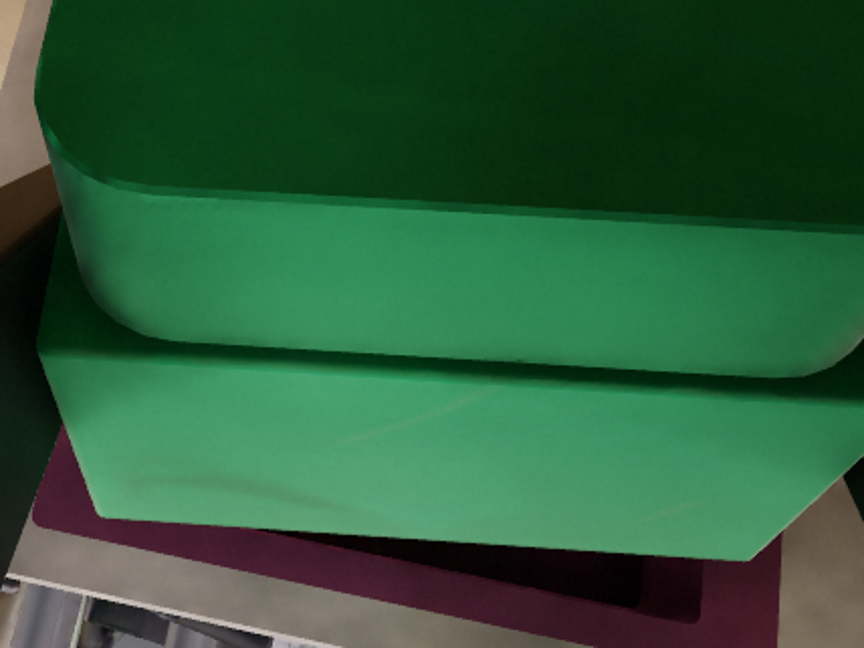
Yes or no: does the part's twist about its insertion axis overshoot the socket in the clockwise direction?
No

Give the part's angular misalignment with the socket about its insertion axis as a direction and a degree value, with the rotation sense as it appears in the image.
anticlockwise 8 deg

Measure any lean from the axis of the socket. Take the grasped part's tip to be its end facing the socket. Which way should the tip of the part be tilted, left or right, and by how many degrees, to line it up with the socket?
Right, 5 degrees

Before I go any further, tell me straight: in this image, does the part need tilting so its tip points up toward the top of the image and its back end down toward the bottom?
Yes

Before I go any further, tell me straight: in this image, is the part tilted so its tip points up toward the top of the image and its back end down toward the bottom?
No
